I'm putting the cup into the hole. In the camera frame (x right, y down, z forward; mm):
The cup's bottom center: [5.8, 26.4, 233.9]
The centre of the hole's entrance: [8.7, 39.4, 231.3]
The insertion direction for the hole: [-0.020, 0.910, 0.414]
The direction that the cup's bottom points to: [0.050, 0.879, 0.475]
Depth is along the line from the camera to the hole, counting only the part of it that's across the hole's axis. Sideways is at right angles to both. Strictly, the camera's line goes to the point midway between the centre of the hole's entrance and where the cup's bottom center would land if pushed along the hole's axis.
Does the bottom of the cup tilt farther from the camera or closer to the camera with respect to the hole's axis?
Farther
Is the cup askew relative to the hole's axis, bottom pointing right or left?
Right
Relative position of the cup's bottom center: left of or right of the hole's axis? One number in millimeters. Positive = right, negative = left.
-3.5
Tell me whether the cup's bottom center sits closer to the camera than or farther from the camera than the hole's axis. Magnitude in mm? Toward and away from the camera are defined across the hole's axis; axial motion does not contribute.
Farther, 7.6 mm
